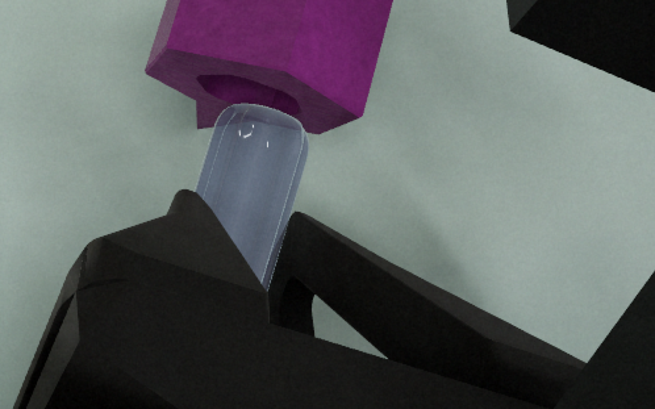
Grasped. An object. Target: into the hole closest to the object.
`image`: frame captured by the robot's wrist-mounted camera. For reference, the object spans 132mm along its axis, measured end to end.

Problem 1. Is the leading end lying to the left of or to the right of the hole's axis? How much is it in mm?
4.6 mm right
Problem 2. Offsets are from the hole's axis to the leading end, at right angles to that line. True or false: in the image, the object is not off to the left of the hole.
True
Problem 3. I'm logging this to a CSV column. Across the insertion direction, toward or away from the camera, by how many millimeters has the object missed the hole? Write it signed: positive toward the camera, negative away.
-2.9
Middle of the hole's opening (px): (249, 95)
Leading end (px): (269, 111)
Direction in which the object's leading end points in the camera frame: [0.28, -0.94, 0.18]
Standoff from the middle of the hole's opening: 1.2 mm
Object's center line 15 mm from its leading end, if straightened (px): (248, 185)
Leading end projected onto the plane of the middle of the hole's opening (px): (271, 105)
